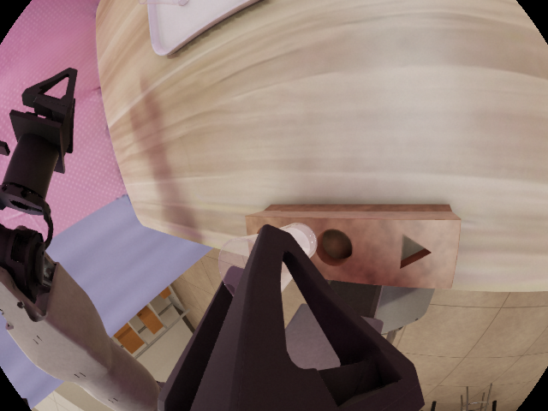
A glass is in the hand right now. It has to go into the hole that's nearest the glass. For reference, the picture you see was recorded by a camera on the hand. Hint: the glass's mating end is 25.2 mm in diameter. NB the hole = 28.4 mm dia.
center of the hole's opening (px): (333, 248)
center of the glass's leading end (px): (300, 240)
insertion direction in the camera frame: [0.54, -0.14, 0.83]
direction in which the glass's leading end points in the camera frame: [0.52, -0.14, 0.84]
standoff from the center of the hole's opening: 26.7 mm
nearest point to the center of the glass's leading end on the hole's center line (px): (319, 261)
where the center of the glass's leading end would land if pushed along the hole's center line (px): (316, 230)

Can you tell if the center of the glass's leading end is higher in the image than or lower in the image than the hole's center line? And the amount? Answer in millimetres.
higher, 11.3 mm
